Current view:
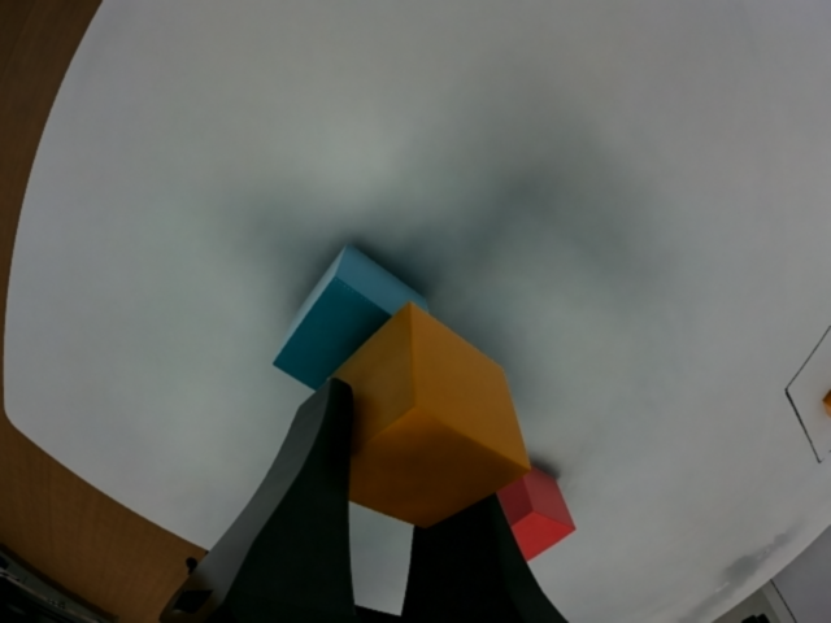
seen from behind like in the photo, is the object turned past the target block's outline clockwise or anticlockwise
clockwise

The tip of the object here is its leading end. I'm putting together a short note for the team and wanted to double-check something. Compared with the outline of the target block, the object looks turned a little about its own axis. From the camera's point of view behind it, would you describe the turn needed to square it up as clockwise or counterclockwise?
Counterclockwise

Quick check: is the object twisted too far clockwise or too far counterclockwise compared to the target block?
clockwise

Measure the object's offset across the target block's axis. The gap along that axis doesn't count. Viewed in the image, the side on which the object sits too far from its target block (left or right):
Right

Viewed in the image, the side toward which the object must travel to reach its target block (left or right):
Left

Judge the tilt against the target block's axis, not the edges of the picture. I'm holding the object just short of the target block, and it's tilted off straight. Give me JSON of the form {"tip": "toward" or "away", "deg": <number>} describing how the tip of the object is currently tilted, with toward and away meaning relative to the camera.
{"tip": "toward", "deg": 9}
